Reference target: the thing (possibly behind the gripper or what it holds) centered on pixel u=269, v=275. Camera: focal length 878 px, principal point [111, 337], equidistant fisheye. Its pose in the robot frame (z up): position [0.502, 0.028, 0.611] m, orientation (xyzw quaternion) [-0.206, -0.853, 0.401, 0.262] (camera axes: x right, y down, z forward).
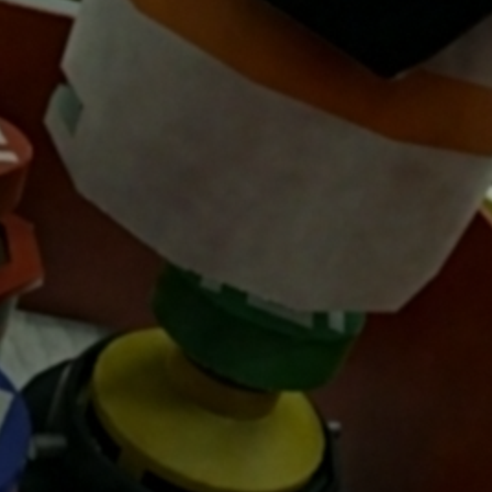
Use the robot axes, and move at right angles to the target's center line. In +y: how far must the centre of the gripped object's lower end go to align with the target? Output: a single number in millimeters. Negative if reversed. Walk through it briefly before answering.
Move right ≈ 8.9 mm, along [-0.59, 0.81, 0.00]
Move away from the camera ≈ -2.0 mm, along [-0.81, -0.59, 0.00]
y: 8.9 × 0.81 + -2.0 × -0.59 = 8.4 mm
Answer: 8.4

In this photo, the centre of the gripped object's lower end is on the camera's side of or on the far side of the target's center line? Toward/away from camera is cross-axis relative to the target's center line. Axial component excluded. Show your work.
Bottom at [250, 171], target at [269, 275]
Gap along the axis ≈ 13.9 mm
Pushed straight on, it lands at [219, 248]
Its miss has a component of 5.4 px away from the camera
Scale that way ≈ 2.68 px/mm
Offset = 5.4 / 2.68 = 2.0 mm
Answer: Far side

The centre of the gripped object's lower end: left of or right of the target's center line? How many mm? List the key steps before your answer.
Bottom at [250, 171], target at [269, 275]
Gap along the axis ≈ 13.9 mm
Pushed straight on, it lands at [219, 248]
Its miss has a component of 56.6 px left
Scale that way ≈ 6.36 px/mm
Offset = 56.6 / 6.36 = 8.9 mm
Answer: Left, 8.9 mm

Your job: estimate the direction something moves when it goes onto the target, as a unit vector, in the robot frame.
[0.00, 0.00, -1.00]

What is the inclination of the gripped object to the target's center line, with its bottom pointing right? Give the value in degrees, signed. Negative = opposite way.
-3

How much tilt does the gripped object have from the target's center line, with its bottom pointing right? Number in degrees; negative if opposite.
-3

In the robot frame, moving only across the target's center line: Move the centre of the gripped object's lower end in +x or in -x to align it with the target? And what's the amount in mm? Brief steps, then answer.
Move right ≈ 8.9 mm, along [-0.59, 0.81, 0.00]
Move away from the camera ≈ -2.0 mm, along [-0.81, -0.59, 0.00]
x: 8.9 × -0.59 + -2.0 × -0.81 = -3.6 mm
Answer: -x, 3.6 mm

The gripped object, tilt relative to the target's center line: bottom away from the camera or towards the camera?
Away

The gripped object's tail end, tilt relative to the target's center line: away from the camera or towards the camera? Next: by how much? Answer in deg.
Towards, 7°
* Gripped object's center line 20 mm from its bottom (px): [302, 58]
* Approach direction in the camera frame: [-0.28, 0.79, 0.54]
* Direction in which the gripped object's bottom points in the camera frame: [-0.29, 0.71, 0.65]
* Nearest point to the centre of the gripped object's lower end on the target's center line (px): [303, 198]
